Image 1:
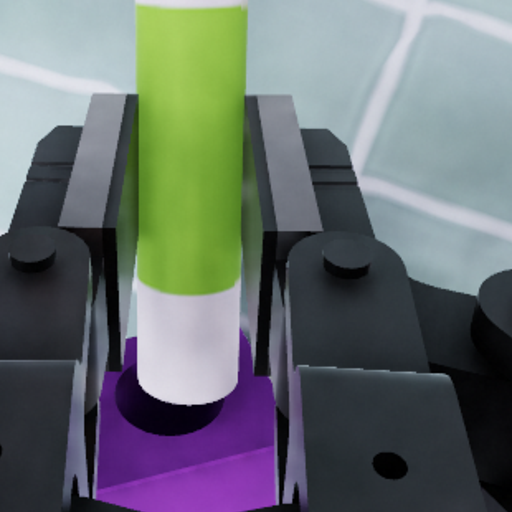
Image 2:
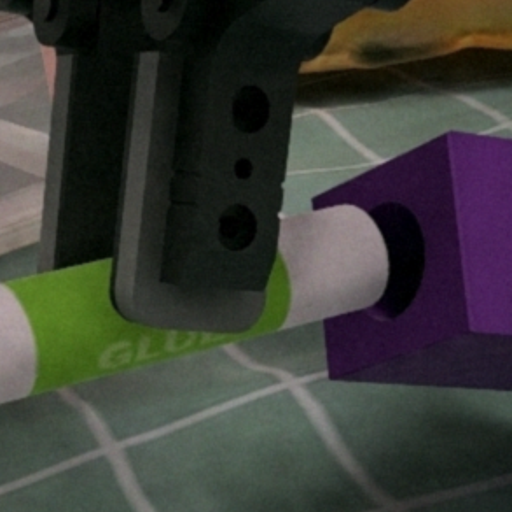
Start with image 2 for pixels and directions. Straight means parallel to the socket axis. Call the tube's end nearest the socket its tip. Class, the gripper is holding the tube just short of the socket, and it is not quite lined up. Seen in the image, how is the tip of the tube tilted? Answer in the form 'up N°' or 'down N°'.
up 16°

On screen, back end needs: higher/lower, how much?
Higher, 16°

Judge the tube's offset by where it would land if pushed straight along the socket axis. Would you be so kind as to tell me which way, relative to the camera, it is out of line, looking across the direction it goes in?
Away from the camera
